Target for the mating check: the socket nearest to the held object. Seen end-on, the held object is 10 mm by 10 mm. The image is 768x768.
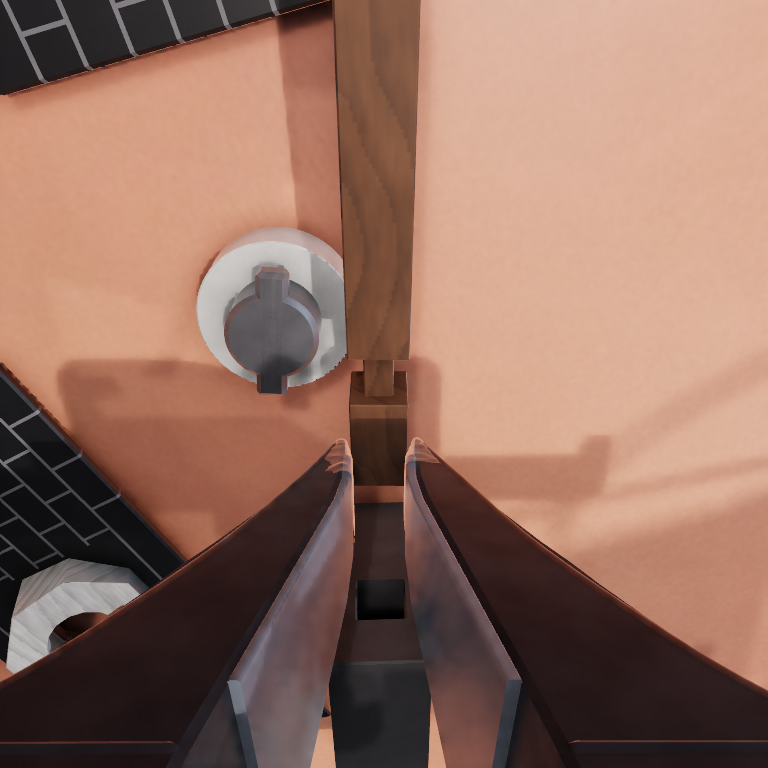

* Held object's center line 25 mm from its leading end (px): (378, 361)
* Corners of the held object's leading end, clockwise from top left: (354, 449), (404, 450), (405, 487), (352, 486)
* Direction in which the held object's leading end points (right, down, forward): [0.00, 0.79, 0.61]
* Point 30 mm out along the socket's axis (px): (378, 490)
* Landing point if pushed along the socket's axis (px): (381, 593)

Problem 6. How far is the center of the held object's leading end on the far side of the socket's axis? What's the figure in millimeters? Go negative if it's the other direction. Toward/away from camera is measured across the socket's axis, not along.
+2

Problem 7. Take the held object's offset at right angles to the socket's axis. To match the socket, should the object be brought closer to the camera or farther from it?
Closer

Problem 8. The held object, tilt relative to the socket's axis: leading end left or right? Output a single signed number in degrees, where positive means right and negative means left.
-1

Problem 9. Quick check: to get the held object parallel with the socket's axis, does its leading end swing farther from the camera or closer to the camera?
Closer

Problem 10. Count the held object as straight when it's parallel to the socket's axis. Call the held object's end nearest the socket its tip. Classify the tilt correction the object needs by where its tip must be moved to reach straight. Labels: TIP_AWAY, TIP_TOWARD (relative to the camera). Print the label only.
TIP_TOWARD

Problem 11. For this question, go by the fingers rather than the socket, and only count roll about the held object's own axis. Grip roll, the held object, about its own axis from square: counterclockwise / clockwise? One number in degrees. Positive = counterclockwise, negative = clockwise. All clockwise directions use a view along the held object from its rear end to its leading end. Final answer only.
0
